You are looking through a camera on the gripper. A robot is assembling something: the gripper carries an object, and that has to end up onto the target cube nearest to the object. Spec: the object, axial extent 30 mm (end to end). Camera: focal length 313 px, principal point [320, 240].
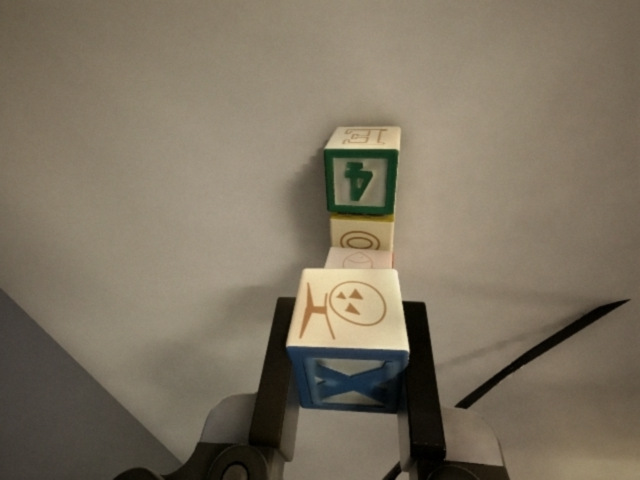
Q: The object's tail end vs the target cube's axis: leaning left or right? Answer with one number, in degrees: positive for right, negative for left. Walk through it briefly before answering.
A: Leading end at [350, 300]
30 mm back along its center line: [347, 383]
If it were straight, that would be at [335, 382]
The difference has a component of 12.2 px right
At about 3.83 px/mm, that's 12.2 / 3.83 = 3.2 mm
Its tail end leans asin(3.2 / 30) = 6° that way, so its leading end points left
Answer: 6
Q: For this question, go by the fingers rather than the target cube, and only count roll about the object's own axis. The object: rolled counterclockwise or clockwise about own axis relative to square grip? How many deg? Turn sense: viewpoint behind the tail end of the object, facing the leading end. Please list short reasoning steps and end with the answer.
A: Across its leading end, its midline runs from [307, 299] to [395, 300]
Square in the fingers, that would run from [307, 298] to [395, 301]
So it's rolled about 2° counterclockwise
Answer: counterclockwise, 2°
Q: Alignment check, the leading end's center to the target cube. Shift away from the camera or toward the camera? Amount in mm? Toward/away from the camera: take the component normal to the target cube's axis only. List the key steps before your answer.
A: Leading end at [350, 300], target cube at [360, 234]
Gap along the axis ≈ 46.6 mm
Pushed straight on, it lands at [364, 225]
Its miss has a component of 8.6 px toward the camera
Scale that way ≈ 1.79 px/mm
Offset = 8.6 / 1.79 = 4.8 mm
Answer: away, 4.8 mm
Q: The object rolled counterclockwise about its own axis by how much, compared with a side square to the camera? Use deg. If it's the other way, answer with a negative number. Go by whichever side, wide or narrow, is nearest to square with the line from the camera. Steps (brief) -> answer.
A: Across its leading end, its midline runs from [307, 299] to [395, 300]
Square to the camera, that would run from [307, 297] to [395, 302]
So it's rolled about 4° counterclockwise
Answer: 4
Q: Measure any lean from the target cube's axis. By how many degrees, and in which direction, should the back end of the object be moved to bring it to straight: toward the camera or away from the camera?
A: 2°, away from the camera
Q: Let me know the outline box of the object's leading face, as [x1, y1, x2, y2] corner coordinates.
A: [302, 266, 397, 329]
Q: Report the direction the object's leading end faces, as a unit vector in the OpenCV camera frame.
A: [0.11, -0.57, 0.81]
